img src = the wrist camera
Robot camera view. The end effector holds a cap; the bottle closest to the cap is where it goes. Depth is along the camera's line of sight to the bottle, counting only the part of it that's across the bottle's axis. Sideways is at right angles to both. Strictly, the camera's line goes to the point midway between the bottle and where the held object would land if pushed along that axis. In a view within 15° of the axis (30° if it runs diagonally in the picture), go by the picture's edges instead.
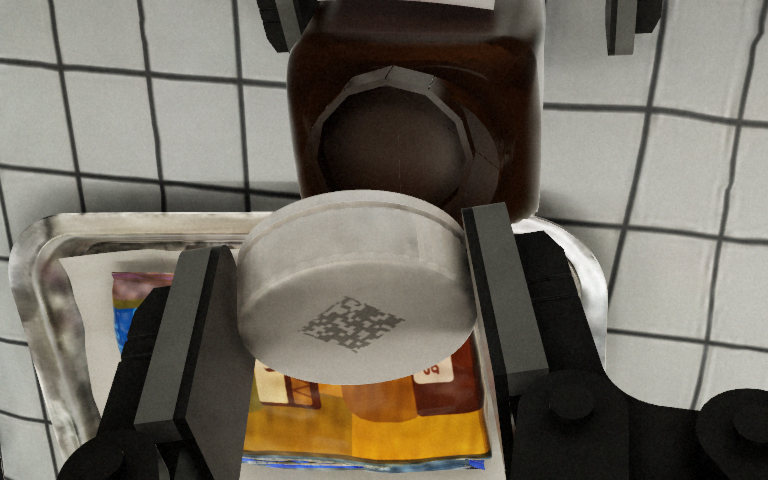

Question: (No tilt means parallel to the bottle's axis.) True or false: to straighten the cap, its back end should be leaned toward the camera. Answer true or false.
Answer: true
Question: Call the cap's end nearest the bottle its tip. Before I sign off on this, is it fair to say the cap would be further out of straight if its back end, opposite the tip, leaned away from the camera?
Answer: Yes
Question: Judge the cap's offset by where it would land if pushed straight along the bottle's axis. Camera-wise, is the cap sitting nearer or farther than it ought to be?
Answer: farther
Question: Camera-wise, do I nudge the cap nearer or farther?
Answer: nearer
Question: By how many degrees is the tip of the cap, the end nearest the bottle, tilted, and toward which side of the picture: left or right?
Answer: 22.4° to the left
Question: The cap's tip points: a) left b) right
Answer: a
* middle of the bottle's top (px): (390, 158)
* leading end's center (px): (354, 264)
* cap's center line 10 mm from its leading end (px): (358, 315)
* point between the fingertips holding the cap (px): (353, 293)
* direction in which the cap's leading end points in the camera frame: [-0.08, -0.79, 0.61]
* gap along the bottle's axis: 35 mm
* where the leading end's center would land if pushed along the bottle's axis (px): (390, 183)
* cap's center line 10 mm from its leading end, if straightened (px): (341, 294)
